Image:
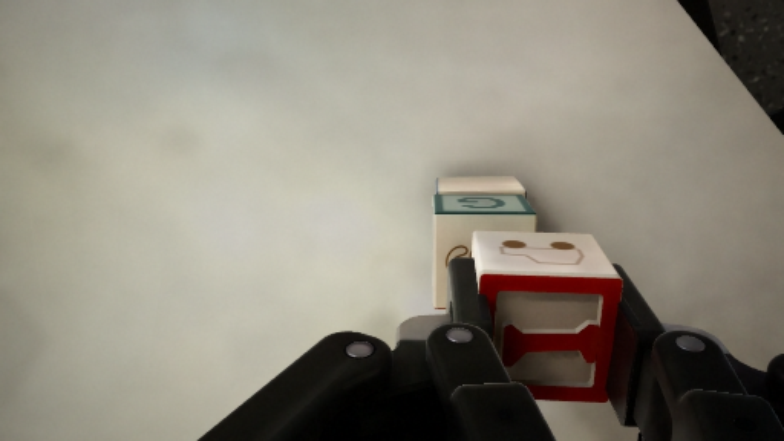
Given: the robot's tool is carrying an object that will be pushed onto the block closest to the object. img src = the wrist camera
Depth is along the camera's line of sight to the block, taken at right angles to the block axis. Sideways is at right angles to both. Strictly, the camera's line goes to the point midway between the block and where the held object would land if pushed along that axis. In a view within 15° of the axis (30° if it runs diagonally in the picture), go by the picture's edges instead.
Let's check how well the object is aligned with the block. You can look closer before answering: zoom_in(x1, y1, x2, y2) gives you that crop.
zoom_in(420, 130, 690, 400)
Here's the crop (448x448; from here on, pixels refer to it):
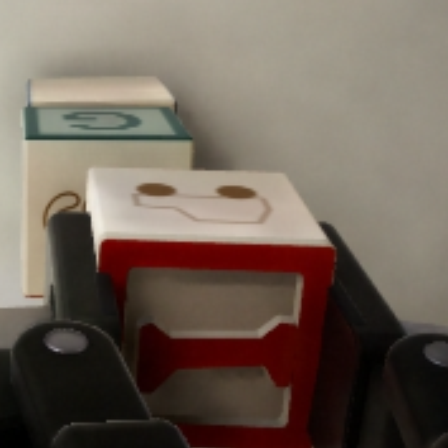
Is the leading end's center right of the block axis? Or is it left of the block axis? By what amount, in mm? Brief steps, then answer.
Leading end at [179, 259], block at [107, 220]
Gap along the axis ≈ 25.0 mm
Pushed straight on, it lands at [159, 214]
Its miss has a component of 51.2 px right
Scale that way ≈ 5.67 px/mm
Offset = 51.2 / 5.67 = 9.0 mm
Answer: 9.0 mm right
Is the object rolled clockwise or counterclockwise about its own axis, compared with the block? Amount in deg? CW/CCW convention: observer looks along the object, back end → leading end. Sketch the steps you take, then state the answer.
Across its leading end, its midline runs from [83, 256] to [276, 262]
Matched to the block, that would run from [83, 258] to [276, 260]
So it's rolled about 1° clockwise
Answer: 1° clockwise
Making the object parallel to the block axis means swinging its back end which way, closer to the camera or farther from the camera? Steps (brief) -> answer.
Leading end at [179, 259]
20 mm back along its center line: [197, 315]
If it were straight, that would be at [200, 305]
The difference has a component of 9.2 px farther from the camera
At about 6.79 px/mm, that's 9.2 / 6.79 = 1.4 mm
Its back end leans asin(1.4 / 20) = 4° that way, so its leading end points closer to the camera
Answer: Closer
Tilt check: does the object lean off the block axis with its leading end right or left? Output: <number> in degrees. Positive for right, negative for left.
+2
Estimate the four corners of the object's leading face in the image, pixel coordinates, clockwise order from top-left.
[87, 165], [286, 170], [267, 349], [79, 342]
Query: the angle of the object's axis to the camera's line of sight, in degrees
24
